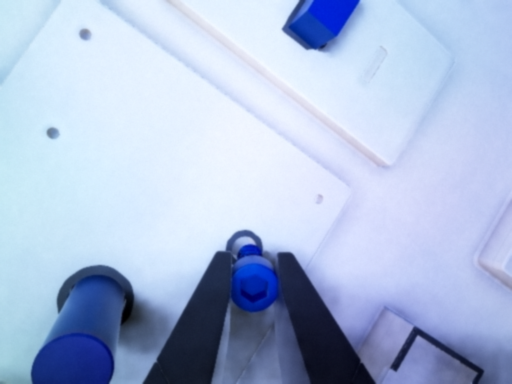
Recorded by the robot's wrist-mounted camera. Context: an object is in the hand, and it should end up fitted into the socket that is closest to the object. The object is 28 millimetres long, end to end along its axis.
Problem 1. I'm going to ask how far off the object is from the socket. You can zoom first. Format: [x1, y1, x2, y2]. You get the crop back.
[200, 200, 320, 320]
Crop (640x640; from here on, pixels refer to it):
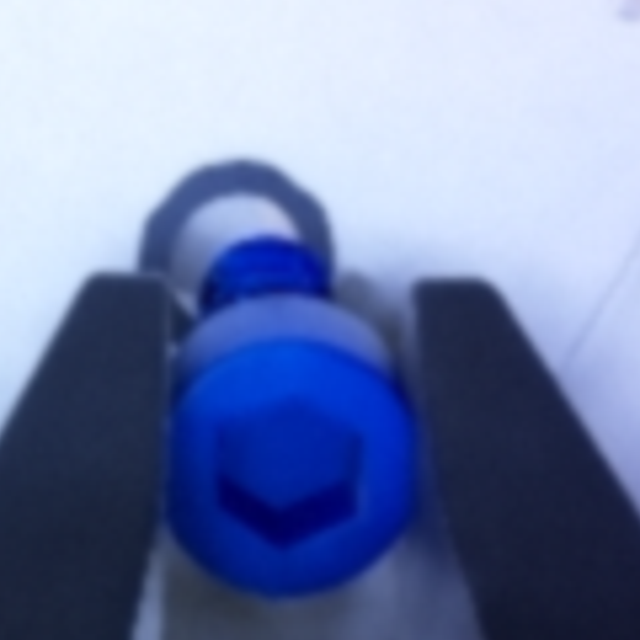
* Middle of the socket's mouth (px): (237, 263)
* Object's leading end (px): (265, 298)
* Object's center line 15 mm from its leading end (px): (276, 379)
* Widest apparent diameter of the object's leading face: 135 px
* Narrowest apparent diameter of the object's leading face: 129 px
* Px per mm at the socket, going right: 15.2
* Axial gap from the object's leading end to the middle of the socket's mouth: 8 mm
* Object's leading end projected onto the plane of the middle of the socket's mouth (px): (232, 268)
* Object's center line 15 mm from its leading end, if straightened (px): (339, 367)

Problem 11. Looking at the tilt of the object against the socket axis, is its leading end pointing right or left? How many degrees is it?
13° right

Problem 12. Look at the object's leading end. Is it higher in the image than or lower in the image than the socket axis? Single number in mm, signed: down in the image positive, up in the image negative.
0

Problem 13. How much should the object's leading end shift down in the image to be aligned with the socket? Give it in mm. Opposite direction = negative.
0

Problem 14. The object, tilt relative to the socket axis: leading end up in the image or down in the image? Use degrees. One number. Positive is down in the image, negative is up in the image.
-2

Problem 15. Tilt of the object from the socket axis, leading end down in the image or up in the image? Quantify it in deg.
2° up
